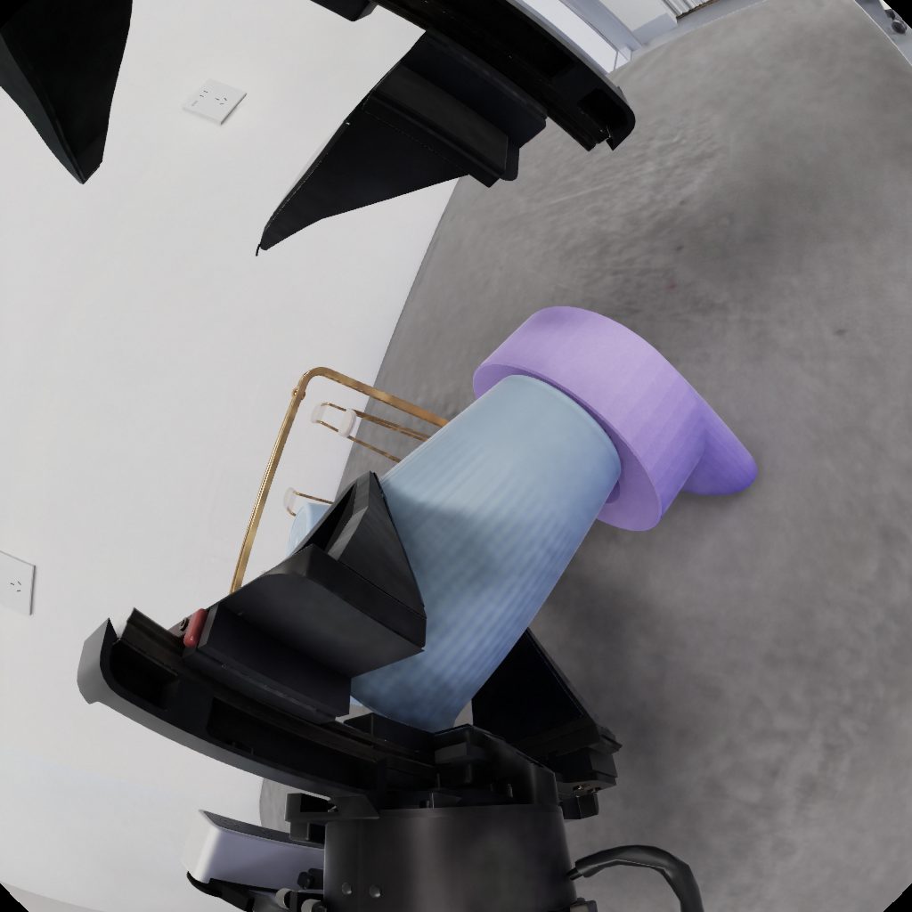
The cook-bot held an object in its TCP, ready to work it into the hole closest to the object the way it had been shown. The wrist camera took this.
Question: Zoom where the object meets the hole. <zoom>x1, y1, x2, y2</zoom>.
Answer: <zoom>330, 240, 720, 630</zoom>
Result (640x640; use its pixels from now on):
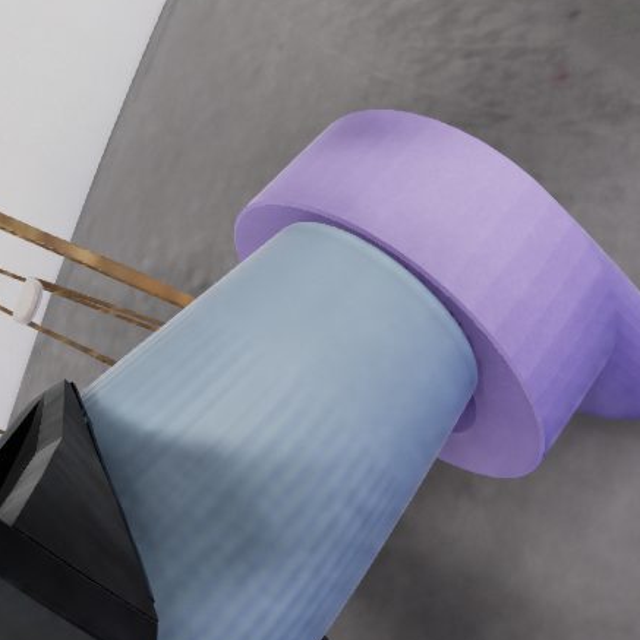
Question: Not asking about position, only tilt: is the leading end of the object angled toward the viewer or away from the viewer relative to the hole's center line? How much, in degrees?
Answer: toward, 1°
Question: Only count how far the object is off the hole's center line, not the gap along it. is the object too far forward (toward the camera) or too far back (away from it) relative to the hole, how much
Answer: too far forward, 23.4 mm
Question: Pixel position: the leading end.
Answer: (377, 312)
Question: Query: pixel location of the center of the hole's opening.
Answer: (377, 352)
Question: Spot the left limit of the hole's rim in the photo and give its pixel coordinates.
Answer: (287, 275)
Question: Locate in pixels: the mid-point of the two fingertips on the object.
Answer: (171, 496)
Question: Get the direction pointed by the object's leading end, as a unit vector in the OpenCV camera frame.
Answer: [0.67, -0.73, 0.17]
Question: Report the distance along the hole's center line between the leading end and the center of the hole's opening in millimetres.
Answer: 1.3 mm
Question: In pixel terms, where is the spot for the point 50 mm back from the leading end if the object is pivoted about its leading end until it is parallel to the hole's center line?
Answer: (232, 475)
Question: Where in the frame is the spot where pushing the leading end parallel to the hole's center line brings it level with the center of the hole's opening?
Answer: (380, 308)
